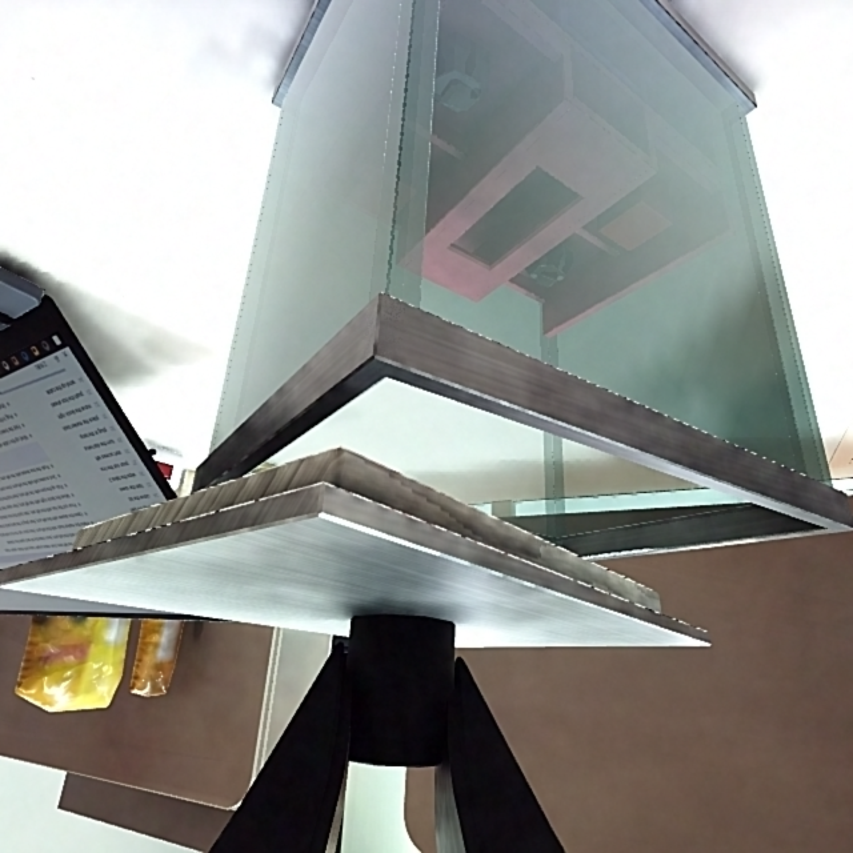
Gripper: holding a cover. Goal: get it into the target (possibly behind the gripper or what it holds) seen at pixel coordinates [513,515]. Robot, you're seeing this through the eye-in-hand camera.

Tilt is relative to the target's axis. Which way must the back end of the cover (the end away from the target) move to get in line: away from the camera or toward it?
Away from the camera
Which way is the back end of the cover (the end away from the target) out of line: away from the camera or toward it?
Toward it
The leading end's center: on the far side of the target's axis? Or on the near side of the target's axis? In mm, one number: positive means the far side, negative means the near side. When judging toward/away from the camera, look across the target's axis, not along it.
-2.3
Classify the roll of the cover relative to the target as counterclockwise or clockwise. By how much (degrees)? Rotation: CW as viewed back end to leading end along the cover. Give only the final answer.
clockwise, 16 deg
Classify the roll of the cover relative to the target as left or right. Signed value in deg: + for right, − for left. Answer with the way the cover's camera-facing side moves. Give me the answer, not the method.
16
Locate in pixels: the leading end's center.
(406, 562)
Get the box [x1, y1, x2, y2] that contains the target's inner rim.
[209, 379, 826, 562]
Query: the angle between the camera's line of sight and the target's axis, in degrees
77 deg
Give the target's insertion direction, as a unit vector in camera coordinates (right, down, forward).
[0.05, -0.93, 0.37]
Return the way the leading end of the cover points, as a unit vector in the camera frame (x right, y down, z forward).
[0.05, -0.90, 0.43]
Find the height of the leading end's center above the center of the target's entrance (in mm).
11.3 mm
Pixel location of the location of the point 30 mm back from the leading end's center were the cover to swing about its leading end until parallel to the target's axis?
(395, 727)
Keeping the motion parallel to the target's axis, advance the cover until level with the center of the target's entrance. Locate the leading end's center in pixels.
(409, 509)
